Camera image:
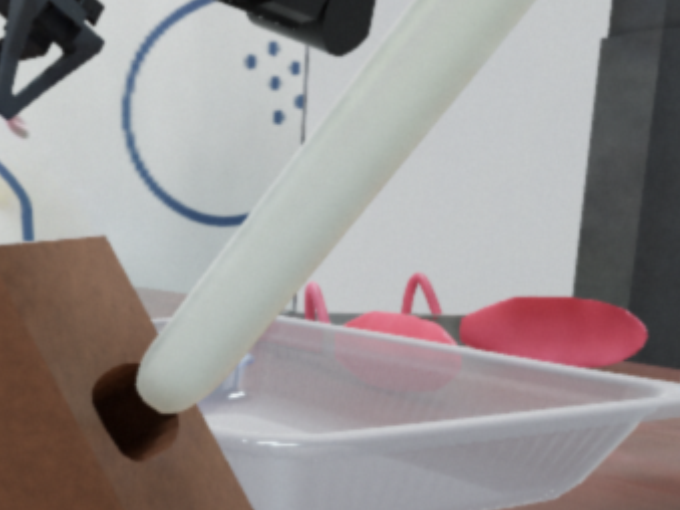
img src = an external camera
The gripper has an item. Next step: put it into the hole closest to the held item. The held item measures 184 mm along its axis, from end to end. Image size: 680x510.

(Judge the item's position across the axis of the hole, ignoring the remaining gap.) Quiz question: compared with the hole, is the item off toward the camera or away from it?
Toward it
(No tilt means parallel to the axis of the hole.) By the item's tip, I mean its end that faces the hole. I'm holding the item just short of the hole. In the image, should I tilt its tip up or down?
Up
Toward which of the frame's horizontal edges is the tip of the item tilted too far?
Toward the bottom edge
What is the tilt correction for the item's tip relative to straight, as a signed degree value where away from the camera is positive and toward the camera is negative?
-2°
